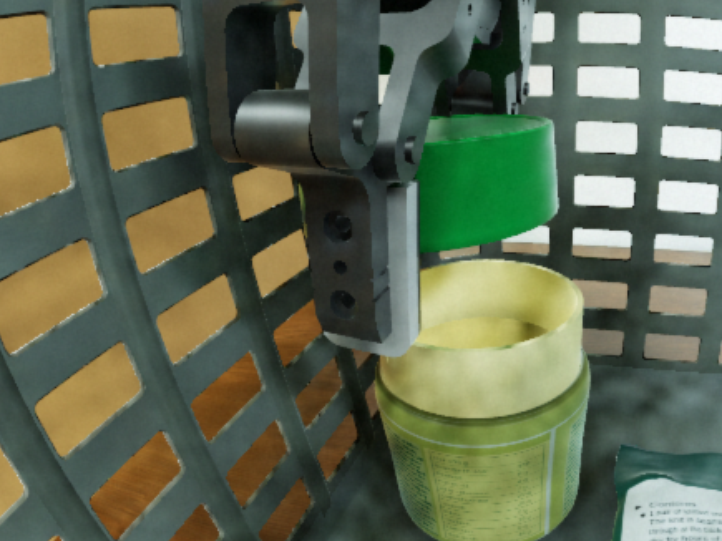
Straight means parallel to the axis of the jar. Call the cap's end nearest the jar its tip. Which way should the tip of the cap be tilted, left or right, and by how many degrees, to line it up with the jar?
Left, 2 degrees
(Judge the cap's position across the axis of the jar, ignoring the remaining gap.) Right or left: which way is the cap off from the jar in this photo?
It's off to the left.
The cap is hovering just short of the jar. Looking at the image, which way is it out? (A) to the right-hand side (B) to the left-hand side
B
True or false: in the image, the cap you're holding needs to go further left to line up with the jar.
False
